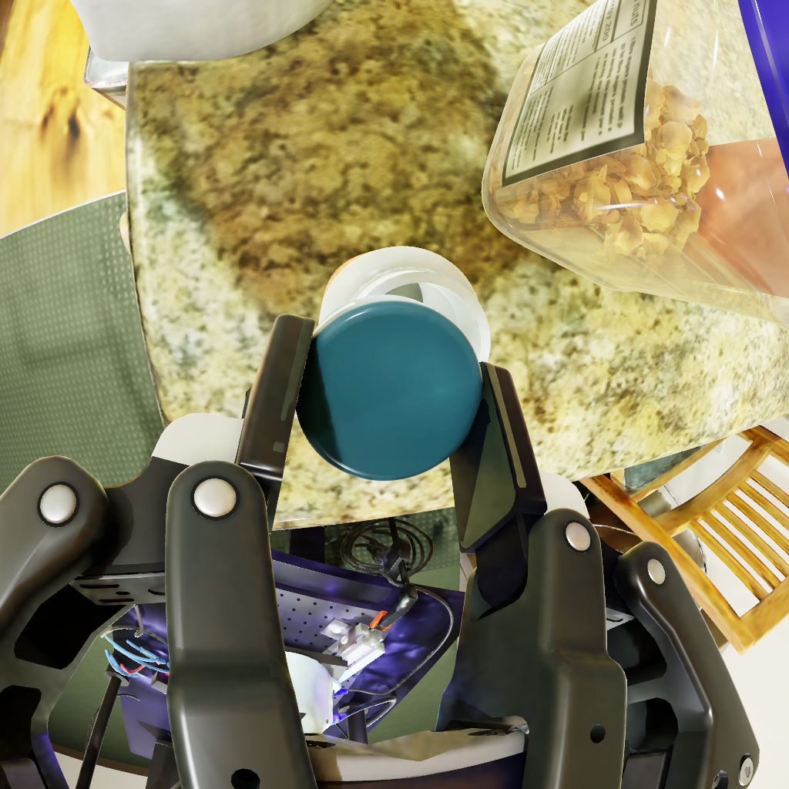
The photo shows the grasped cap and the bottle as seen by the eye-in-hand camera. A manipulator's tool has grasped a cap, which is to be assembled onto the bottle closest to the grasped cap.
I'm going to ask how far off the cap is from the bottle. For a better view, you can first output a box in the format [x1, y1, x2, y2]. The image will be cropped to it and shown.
[150, 140, 590, 580]
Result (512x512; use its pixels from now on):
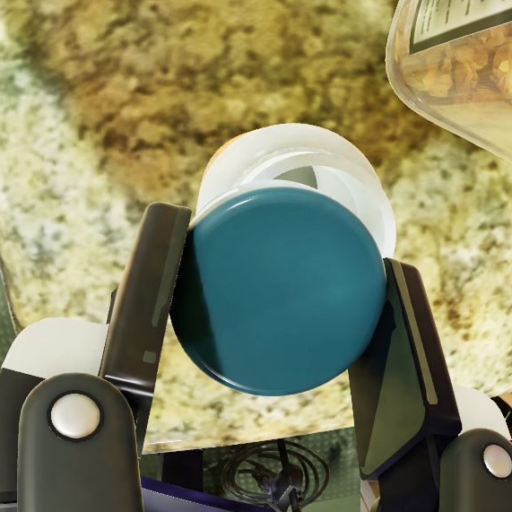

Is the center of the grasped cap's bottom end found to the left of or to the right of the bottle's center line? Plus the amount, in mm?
Left, 9.8 mm

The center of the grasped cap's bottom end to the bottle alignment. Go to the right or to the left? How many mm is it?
Right, 9.8 mm

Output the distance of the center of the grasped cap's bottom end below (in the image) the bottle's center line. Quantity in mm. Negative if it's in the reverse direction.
6.1

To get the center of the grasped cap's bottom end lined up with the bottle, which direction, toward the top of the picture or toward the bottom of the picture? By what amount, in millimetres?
Up, 6.1 mm

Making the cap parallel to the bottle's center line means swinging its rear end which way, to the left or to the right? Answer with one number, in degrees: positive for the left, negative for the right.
0

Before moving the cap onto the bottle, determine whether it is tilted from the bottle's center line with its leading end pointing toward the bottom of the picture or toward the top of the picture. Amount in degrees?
Up, 1°

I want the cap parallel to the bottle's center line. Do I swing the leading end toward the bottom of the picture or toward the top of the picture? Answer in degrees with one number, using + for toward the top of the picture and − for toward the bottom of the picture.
-1

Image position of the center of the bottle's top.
[314, 240]

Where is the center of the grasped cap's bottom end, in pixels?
[271, 278]

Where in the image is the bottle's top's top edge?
[315, 152]

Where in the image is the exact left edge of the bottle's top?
[225, 243]

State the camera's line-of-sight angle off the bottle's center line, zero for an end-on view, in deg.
18°

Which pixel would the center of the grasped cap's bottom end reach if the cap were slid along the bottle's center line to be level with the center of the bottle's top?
[268, 271]

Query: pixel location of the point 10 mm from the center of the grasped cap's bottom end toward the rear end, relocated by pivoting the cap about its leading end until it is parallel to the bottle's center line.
[278, 294]

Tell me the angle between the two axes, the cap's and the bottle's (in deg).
1°
